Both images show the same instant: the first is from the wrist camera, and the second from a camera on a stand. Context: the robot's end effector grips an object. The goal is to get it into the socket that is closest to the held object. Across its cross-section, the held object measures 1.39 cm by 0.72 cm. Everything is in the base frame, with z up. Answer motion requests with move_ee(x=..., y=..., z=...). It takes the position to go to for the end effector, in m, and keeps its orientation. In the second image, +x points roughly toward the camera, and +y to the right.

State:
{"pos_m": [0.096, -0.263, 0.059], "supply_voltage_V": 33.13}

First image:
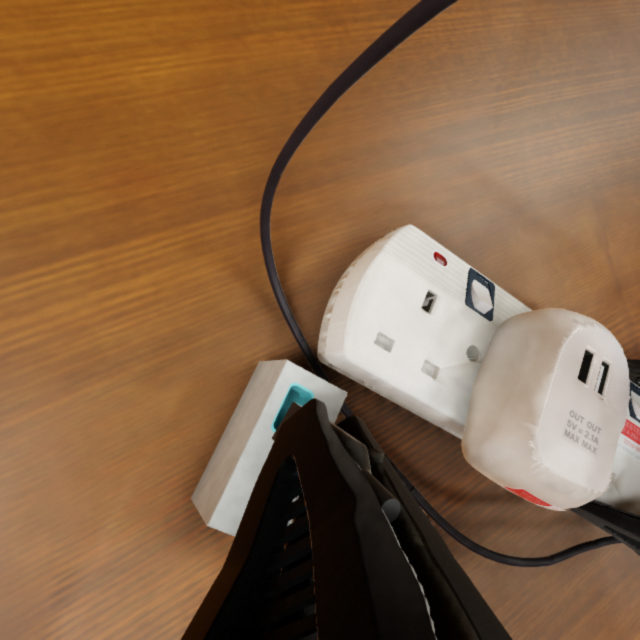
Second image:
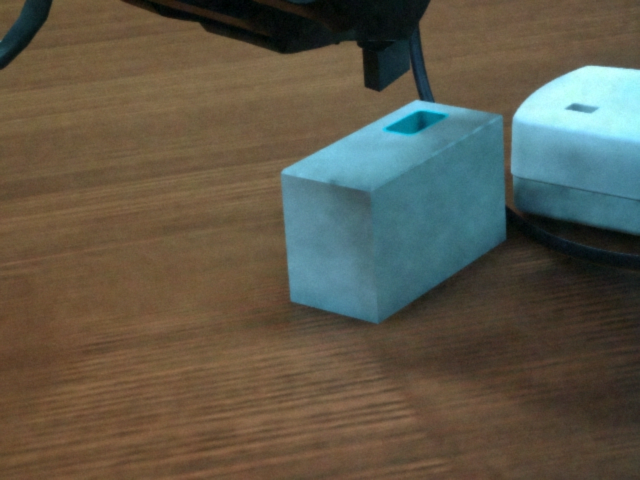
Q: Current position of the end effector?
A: [0.096, -0.263, 0.059]
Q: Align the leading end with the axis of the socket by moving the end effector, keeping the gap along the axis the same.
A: move_ee(x=0.095, y=-0.257, z=0.059)
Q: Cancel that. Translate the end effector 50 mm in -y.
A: move_ee(x=0.096, y=-0.313, z=0.059)
